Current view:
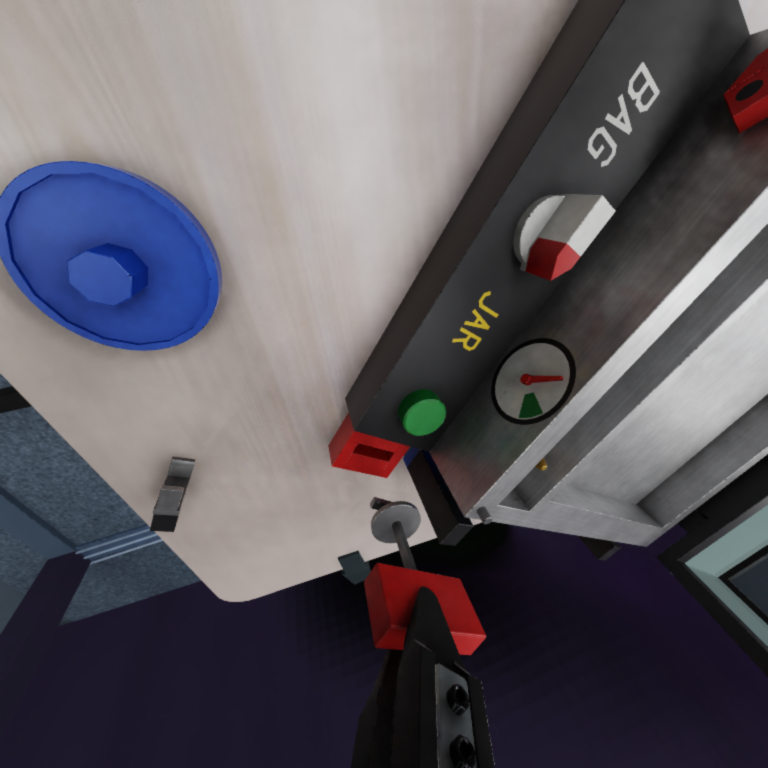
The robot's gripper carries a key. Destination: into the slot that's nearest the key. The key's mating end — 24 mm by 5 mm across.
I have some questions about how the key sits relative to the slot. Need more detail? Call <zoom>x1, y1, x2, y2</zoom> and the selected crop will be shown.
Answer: <zoom>290, 390, 560, 660</zoom>
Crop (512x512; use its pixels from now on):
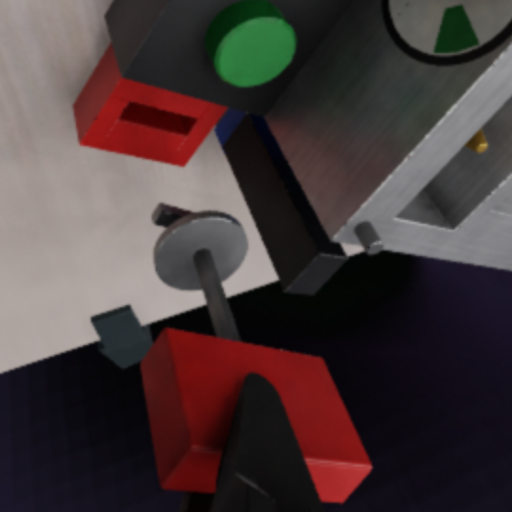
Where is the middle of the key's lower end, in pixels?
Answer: [189, 215]
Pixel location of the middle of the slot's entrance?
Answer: [159, 119]
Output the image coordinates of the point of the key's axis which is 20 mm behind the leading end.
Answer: [207, 271]
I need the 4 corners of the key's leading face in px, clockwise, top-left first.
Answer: [158, 199], [226, 218], [218, 230], [150, 211]
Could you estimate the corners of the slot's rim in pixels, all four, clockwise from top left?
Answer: [130, 102], [198, 119], [187, 135], [118, 119]
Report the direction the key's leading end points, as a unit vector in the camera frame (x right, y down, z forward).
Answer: [-0.22, -0.38, 0.90]
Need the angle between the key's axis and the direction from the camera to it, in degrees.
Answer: 46 degrees
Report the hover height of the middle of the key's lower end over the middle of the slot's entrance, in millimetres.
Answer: 33.6 mm
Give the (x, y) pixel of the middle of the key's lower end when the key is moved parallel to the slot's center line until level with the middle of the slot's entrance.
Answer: [162, 132]
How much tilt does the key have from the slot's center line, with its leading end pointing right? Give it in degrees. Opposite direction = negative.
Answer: 0
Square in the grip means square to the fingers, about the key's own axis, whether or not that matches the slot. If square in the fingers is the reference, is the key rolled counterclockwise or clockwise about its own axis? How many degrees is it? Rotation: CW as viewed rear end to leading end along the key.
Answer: counterclockwise, 1 degree
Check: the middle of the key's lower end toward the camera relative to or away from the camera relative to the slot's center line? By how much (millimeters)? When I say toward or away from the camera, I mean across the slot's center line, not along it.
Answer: away, 6.1 mm
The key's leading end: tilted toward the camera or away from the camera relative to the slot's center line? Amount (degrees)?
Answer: away, 10 degrees
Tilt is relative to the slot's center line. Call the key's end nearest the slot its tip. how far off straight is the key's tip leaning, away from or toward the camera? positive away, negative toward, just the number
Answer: +10°
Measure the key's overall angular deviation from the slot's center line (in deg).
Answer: 10 degrees
